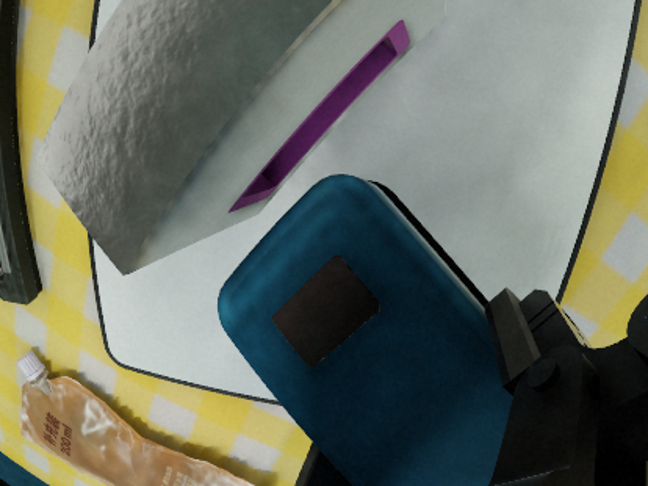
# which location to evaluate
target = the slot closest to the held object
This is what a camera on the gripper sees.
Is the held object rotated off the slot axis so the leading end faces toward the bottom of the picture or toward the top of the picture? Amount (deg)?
5 degrees up

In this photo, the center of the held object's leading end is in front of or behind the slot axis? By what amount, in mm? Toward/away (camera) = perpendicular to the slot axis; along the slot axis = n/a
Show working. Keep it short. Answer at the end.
Leading end at (284, 233), slot at (322, 120)
Gap along the axis ≈ 14.8 mm
Pushed straight in, it lands at (246, 194)
Its miss has a component of 1.6 px toward the viewer
Scale that way ≈ 0.87 px/mm
Offset = 1.6 / 0.87 = 1.8 mm
=> 1.8 mm in front

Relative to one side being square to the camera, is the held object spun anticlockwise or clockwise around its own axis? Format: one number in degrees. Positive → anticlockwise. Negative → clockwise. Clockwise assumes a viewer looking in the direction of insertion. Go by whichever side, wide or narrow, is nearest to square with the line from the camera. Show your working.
Across its leading end, its midline runs from (237, 284) to (340, 175)
Square to the camera, that would run from (221, 284) to (348, 183)
So it's rolled about 25° anticlockwise
=> 25

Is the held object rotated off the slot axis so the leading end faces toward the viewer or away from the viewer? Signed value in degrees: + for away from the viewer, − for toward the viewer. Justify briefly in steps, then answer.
If it were straight, the held object would be seen about 84° from end-on
It's seen about 72° from end-on
Its back end leans 84 - 72 = 12° toward the viewer, so its leading end points away from the viewer
=> 12

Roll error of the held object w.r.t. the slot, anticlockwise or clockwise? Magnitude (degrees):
0 degrees
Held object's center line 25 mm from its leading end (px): (344, 307)
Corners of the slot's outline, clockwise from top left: (387, 35), (398, 53), (274, 187), (240, 198)
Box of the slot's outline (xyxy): [240, 35, 398, 198]
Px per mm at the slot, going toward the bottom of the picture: 3.7
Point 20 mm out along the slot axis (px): (374, 171)
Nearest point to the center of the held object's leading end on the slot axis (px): (360, 157)
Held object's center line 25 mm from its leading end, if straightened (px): (352, 299)
